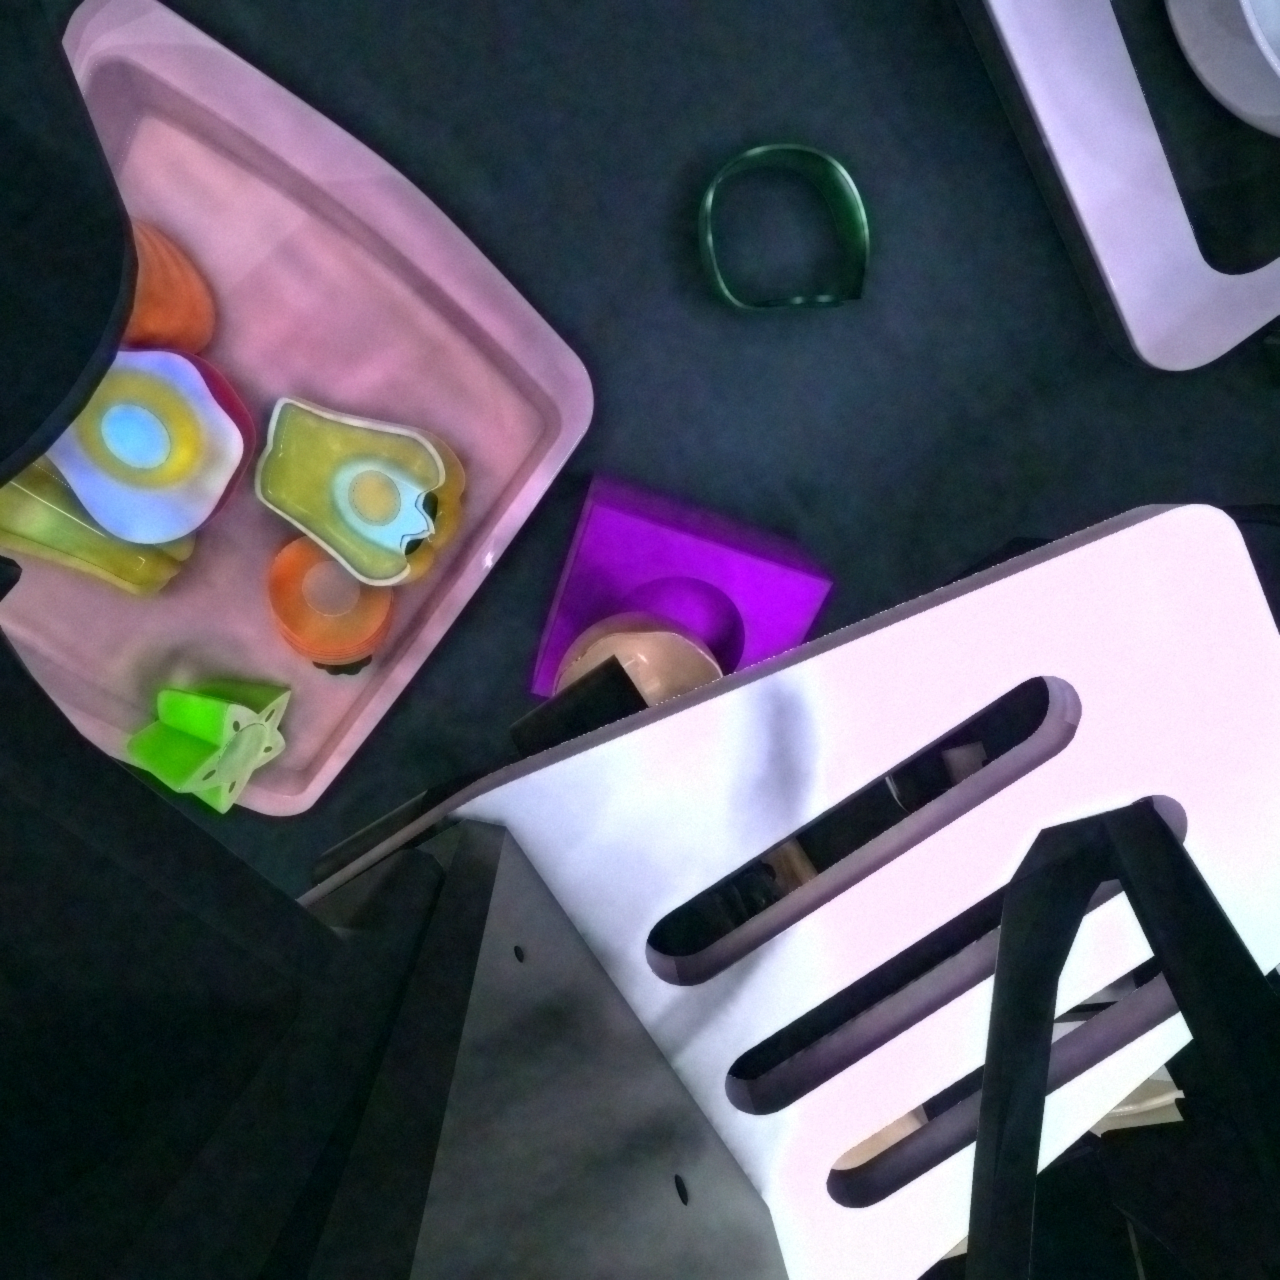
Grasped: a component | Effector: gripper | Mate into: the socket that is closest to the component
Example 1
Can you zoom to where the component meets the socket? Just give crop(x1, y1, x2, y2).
crop(480, 400, 830, 750)
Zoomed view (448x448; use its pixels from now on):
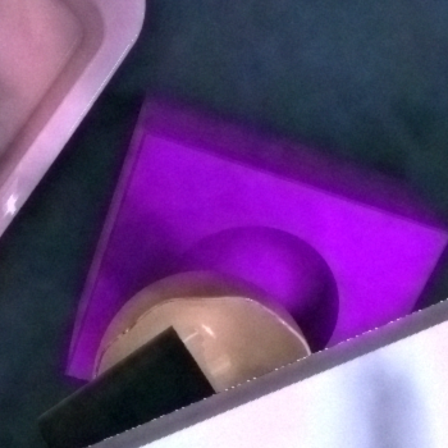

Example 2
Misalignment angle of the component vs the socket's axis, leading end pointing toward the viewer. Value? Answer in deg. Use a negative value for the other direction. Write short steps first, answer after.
If it were straight, the component would be seen about 28° from end-on
It's seen about 30° from end-on
Its rear end leans 30 - 28 = 2° away from the viewer, so its leading end points toward the viewer
Answer: 2

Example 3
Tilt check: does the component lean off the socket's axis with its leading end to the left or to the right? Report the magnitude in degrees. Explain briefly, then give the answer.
Leading end at [195, 324]
10 mm back along its center line: [198, 346]
If it were straight, that would be at [197, 345]
The difference has a component of 1.2 px to the right
At about 4.56 px/mm, that's 1.2 / 4.56 = 0.3 mm
Its rear end leans asin(0.3 / 10) = 2° that way, so its leading end points to the left
Answer: Left, 2 degrees

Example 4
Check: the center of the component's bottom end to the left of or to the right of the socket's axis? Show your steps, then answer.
Leading end at [195, 324], socket at [248, 311]
Gap along the axis ≈ 10.5 mm
Pushed straight in, it lands at [193, 303]
Its miss has a component of 52.7 px to the left
Scale that way ≈ 4.11 px/mm
Offset = 52.7 / 4.11 = 12.8 mm
Answer: Left

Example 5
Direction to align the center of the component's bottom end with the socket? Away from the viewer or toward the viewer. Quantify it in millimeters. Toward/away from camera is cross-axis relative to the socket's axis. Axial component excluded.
Away, 4.4 mm

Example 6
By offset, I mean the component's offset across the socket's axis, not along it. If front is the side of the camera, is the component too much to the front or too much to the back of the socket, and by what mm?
Too much to the front, 4.4 mm.
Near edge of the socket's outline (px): [236, 226]
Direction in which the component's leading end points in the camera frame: [-0.08, -0.47, 0.88]
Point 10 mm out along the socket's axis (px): [252, 331]
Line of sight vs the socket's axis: 28 degrees
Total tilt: 2 degrees
